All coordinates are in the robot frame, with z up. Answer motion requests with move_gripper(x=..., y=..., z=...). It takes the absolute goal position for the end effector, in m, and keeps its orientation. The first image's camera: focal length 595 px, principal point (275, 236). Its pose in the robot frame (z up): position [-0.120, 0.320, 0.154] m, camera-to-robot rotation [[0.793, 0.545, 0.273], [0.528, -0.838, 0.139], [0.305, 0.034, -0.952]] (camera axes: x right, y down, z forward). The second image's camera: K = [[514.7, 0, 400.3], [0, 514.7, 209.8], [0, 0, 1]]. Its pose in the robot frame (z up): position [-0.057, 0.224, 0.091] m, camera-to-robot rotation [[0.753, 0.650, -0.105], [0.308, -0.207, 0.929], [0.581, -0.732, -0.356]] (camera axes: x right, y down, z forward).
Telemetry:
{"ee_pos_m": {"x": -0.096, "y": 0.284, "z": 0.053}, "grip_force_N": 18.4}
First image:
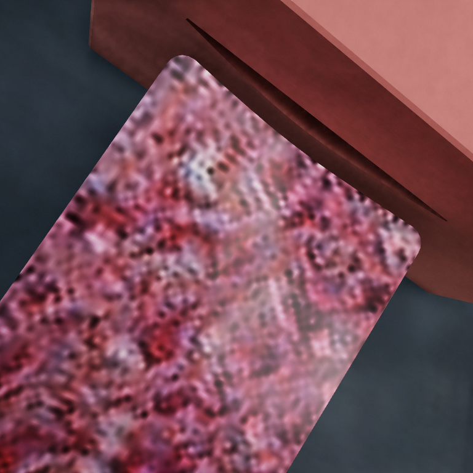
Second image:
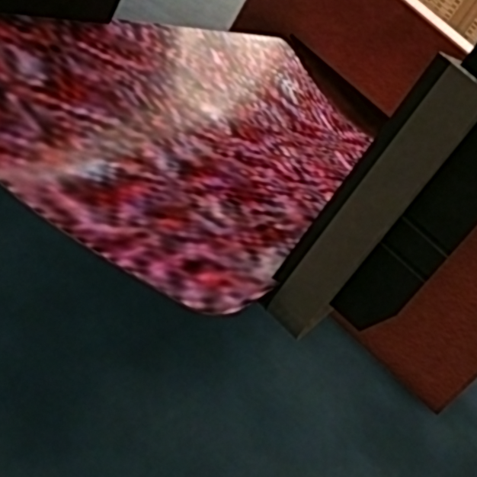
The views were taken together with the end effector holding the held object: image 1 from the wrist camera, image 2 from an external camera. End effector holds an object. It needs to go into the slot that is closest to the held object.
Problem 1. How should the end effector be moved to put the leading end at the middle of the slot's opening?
move_gripper(x=-0.096, y=0.288, z=0.053)
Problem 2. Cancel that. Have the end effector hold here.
move_gripper(x=-0.096, y=0.284, z=0.053)
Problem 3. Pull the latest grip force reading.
18.4 N
